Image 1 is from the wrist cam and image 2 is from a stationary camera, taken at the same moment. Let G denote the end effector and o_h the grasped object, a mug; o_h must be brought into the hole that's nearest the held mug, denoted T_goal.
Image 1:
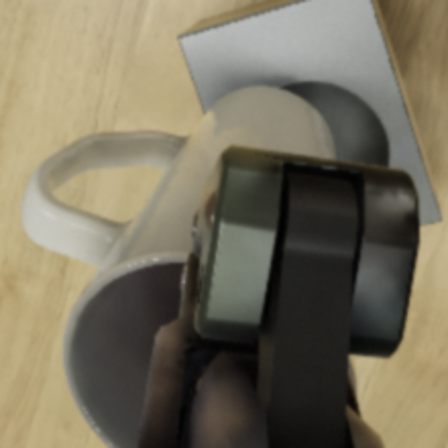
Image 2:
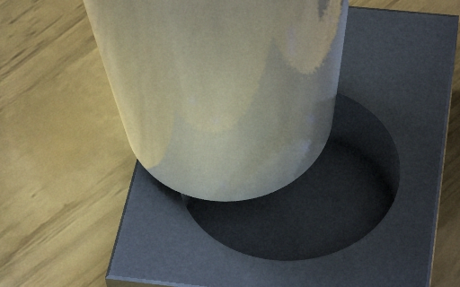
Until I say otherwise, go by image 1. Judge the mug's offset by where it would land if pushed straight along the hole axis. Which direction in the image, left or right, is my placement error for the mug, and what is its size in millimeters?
Left, 23.9 mm

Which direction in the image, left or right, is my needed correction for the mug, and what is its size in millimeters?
Right, 23.9 mm

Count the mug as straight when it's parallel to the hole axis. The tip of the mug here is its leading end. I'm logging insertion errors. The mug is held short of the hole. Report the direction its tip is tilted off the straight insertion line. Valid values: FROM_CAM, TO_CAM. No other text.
TO_CAM

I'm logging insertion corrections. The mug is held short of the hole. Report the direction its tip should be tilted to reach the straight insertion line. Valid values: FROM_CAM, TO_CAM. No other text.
FROM_CAM

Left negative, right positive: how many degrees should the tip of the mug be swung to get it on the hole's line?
4°

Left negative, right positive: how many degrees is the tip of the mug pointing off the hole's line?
-4°
